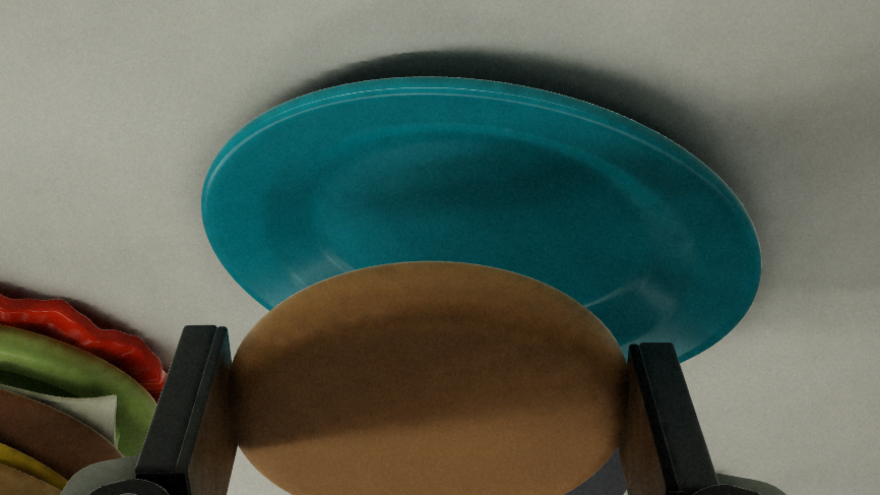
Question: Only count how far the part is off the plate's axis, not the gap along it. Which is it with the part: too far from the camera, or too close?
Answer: Too close to the camera, 4.7 mm.
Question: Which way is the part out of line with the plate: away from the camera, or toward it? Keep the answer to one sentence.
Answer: It is out of line toward the camera.
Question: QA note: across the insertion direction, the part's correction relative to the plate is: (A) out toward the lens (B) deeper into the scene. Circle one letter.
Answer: B
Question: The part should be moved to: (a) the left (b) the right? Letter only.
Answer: b
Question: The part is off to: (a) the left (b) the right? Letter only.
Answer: a
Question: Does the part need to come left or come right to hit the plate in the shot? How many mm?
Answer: Right, 4.1 mm
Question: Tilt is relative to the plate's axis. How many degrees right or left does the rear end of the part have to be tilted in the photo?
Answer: 8° left.
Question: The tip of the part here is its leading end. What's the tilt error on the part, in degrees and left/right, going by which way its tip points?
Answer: 8° left
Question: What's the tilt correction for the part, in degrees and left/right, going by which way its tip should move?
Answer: 8° right
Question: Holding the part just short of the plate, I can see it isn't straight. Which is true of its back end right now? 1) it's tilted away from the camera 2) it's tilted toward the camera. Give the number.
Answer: 2
